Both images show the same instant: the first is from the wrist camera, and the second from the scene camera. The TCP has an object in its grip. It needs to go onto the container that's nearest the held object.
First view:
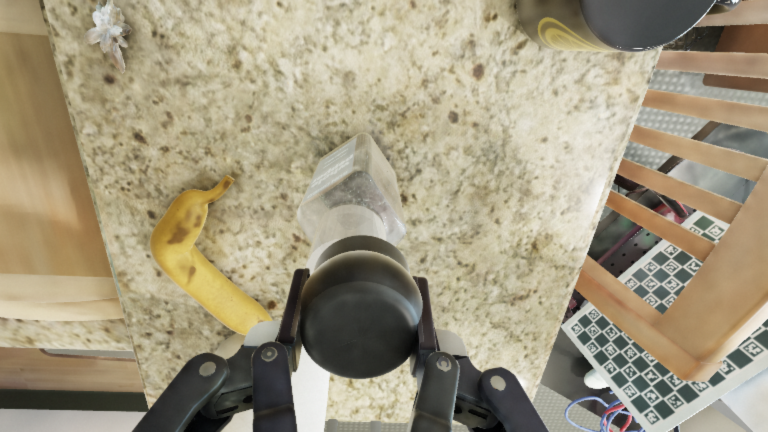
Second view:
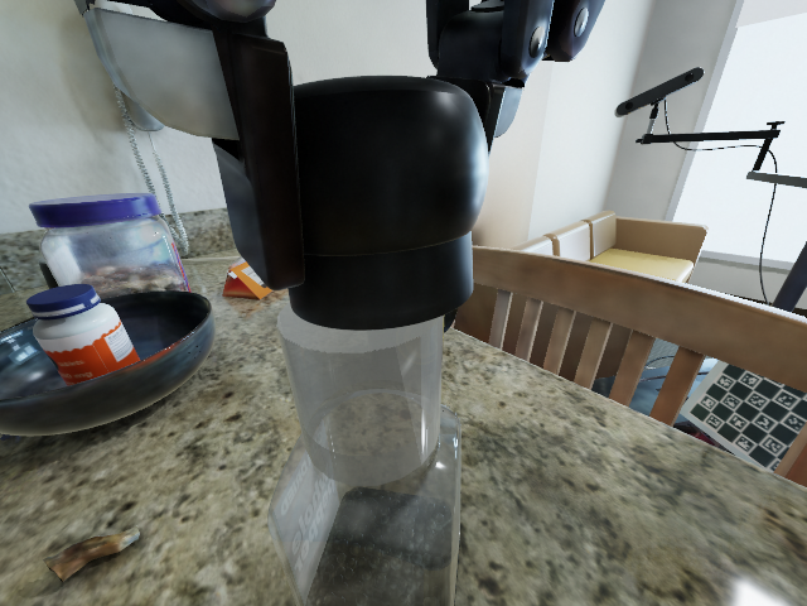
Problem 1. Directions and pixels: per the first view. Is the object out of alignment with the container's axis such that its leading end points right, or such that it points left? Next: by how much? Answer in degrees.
Right, 0.2°

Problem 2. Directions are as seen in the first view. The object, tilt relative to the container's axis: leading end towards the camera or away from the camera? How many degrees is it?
Away, 3.2°

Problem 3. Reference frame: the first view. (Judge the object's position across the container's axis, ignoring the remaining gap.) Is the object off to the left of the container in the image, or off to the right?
It's off to the right.

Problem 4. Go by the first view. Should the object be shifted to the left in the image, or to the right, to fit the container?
It should be shifted to the left.
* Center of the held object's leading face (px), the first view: (362, 278)
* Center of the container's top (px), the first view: (347, 274)
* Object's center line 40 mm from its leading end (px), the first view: (360, 332)
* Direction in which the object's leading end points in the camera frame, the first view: [-0.04, -0.37, 0.93]
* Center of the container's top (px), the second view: (362, 306)
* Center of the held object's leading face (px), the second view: (382, 288)
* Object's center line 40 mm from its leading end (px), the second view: (365, 118)
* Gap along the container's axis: 2.8 mm
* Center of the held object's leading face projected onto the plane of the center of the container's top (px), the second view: (383, 298)
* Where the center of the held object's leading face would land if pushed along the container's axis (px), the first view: (362, 275)
